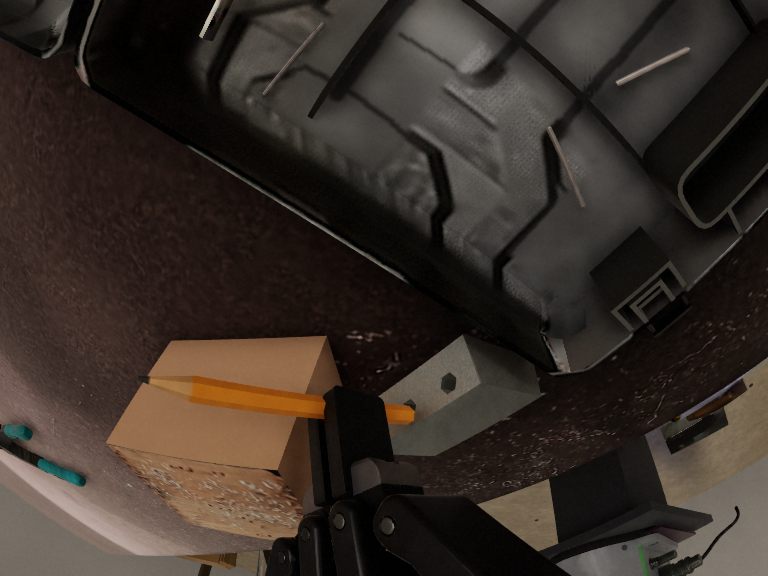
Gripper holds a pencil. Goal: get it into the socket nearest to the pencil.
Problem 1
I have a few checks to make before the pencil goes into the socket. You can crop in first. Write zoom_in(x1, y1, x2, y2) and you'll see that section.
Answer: zoom_in(360, 370, 460, 470)
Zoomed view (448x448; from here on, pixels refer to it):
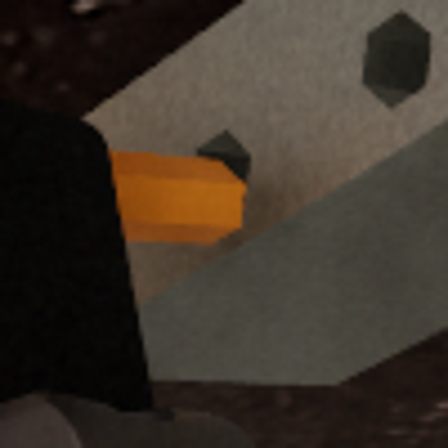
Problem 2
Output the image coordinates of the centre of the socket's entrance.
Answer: (220, 175)
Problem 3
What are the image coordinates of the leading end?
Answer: (215, 202)
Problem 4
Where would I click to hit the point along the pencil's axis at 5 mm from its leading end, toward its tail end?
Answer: (177, 199)
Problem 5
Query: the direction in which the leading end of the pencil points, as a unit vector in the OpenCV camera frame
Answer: [0.73, 0.27, 0.63]
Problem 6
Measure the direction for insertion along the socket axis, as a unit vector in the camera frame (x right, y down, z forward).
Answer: [0.76, 0.31, 0.57]
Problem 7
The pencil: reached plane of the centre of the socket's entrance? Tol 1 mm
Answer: No
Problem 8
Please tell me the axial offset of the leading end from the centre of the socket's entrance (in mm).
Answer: 7.1 mm
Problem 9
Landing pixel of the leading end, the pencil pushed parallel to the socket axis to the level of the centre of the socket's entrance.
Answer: (270, 209)
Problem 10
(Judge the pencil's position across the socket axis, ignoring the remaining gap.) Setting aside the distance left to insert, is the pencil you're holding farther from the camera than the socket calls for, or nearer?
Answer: Nearer
